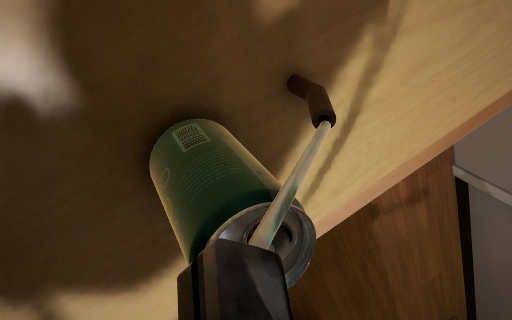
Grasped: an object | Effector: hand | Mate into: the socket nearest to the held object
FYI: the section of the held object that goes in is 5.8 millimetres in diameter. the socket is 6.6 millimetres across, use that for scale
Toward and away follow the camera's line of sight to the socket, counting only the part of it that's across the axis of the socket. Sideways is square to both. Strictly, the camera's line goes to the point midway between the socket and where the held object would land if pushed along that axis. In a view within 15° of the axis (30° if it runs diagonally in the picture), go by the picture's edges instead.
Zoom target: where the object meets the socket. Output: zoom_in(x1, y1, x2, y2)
zoom_in(280, 80, 380, 180)
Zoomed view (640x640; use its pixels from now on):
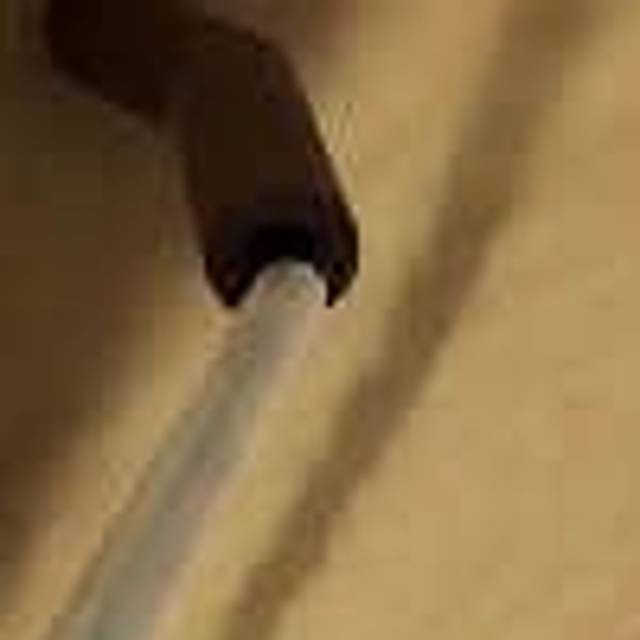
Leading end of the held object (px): (291, 293)
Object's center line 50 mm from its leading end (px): (146, 554)
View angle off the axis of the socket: 27.2°
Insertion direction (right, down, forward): [0.01, -0.53, 0.85]
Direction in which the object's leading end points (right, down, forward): [0.34, -0.41, 0.85]
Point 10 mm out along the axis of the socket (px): (300, 312)
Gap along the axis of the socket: 6.4 mm
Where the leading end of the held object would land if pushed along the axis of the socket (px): (280, 259)

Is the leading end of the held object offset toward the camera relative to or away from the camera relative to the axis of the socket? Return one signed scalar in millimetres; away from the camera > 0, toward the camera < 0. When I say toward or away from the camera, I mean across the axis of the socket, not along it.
+0.1

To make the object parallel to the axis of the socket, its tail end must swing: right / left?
Right

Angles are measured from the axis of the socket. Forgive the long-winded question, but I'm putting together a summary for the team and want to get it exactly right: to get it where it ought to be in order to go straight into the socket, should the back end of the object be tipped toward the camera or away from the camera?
Away

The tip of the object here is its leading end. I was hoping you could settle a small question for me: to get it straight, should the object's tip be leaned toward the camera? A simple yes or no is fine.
Yes
